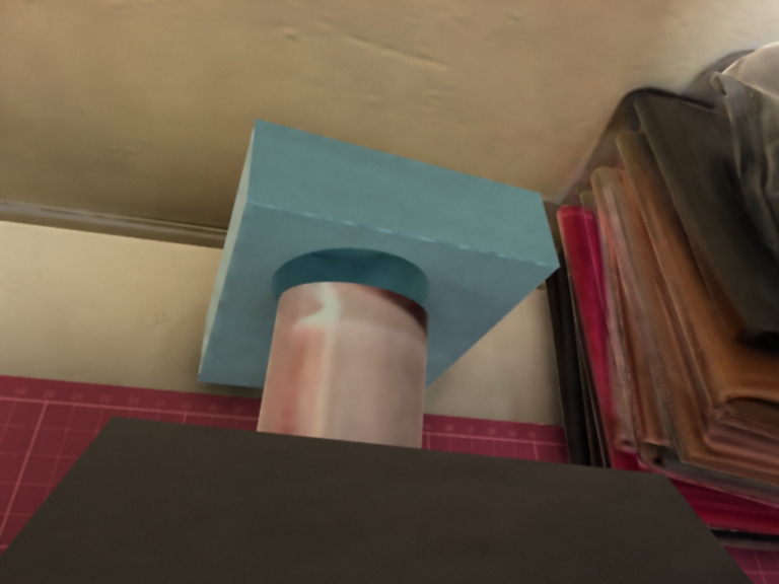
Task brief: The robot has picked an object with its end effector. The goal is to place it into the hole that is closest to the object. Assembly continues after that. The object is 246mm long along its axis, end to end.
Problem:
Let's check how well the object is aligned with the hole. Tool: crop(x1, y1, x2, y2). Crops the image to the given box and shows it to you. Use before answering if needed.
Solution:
crop(180, 140, 510, 470)
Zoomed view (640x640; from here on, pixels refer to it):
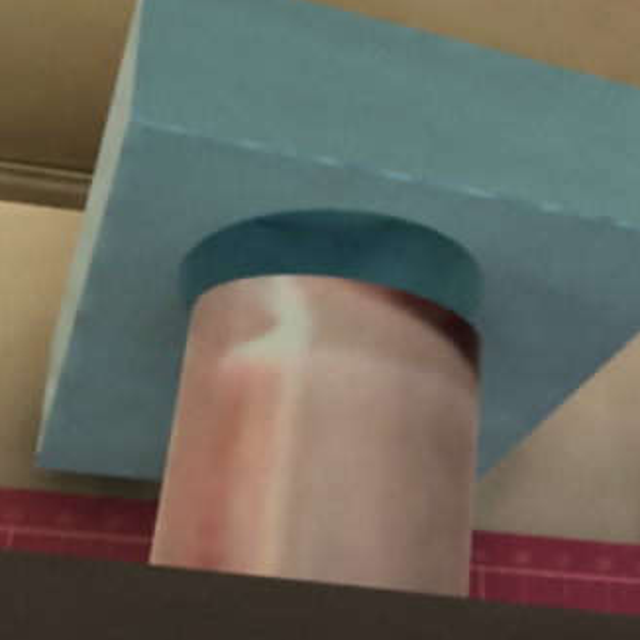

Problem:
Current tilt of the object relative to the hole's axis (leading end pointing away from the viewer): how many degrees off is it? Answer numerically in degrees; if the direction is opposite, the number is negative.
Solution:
-7

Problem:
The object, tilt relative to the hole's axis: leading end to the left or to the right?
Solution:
right
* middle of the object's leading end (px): (338, 332)
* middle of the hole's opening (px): (333, 291)
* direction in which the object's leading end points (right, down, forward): [0.07, -0.90, 0.43]
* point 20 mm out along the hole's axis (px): (335, 405)
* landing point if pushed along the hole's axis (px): (337, 289)
